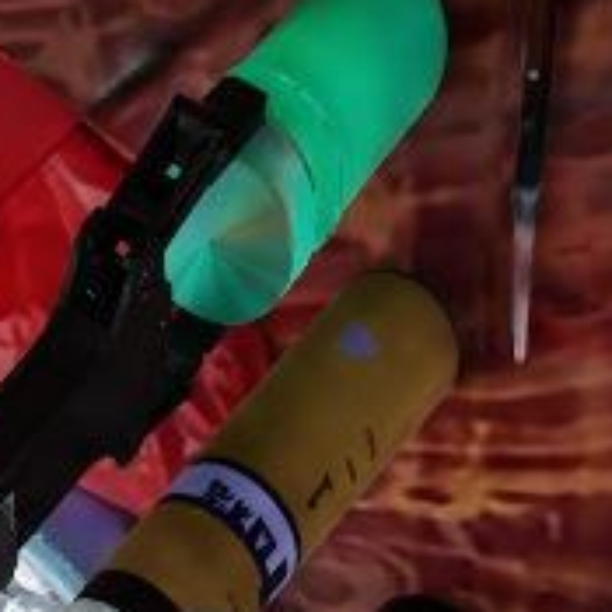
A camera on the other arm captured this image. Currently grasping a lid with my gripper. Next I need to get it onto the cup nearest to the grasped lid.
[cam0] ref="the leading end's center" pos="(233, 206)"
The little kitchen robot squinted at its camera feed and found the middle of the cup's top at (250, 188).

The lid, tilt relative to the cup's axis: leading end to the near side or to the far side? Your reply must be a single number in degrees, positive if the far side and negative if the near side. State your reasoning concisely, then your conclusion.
If it were straight, the lid would be seen about 51° from end-on
It's seen about 48° from end-on
Its tail end leans 51 - 48 = 3° to the near side, so its leading end points to the far side
Final answer: 3
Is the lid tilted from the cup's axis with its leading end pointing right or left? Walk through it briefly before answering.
Leading end at (233, 206)
10 mm back along its center line: (217, 228)
If it were straight, that would be at (215, 227)
The difference has a component of 2.5 px right
At about 2.99 px/mm, that's 2.5 / 2.99 = 0.8 mm
Its tail end leans asin(0.8 / 10) = 5° that way, so its leading end points left
Final answer: Left
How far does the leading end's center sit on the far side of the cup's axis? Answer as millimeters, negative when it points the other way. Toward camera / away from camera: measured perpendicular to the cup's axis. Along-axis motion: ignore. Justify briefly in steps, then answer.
Leading end at (233, 206), cup at (250, 188)
Gap along the axis ≈ 9.1 mm
Pushed straight on, it lands at (249, 187)
Its miss has a component of 0.6 px to the far side
Scale that way ≈ 2.29 px/mm
Offset = 0.6 / 2.29 = 0.3 mm
Final answer: 0.3
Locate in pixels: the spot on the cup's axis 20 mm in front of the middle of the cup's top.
(215, 230)
